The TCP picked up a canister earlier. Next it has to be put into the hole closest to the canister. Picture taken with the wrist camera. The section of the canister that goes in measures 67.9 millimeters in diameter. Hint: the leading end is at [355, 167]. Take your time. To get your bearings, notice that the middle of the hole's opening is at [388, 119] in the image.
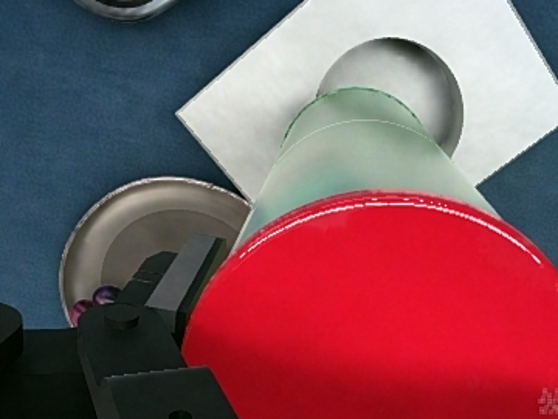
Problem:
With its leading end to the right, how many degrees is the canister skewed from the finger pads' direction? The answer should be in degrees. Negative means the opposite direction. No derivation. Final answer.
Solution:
-1.0

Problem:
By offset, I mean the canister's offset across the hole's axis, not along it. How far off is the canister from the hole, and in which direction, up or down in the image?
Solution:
18 mm down

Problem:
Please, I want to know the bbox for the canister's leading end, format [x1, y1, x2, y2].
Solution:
[279, 86, 431, 240]

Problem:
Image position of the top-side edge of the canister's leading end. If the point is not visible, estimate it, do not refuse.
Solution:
[356, 86]

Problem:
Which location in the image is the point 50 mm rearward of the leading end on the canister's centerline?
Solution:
[358, 193]

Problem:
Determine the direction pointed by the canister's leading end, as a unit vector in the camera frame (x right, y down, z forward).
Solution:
[-0.01, -0.41, 0.91]

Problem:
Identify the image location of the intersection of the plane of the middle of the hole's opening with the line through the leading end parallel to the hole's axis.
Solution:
[354, 160]
